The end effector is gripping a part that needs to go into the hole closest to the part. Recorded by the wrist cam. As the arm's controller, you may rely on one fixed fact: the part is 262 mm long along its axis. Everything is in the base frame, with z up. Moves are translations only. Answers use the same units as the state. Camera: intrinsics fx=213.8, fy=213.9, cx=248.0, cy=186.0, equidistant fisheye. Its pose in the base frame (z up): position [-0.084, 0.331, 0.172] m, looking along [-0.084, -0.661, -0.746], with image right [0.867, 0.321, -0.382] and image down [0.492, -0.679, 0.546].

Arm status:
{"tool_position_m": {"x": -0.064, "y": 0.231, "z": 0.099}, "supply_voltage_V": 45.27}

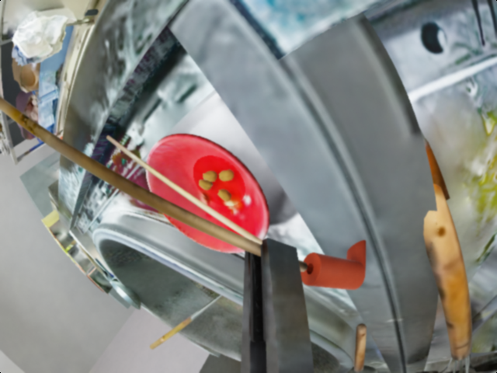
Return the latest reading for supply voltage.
45.27 V
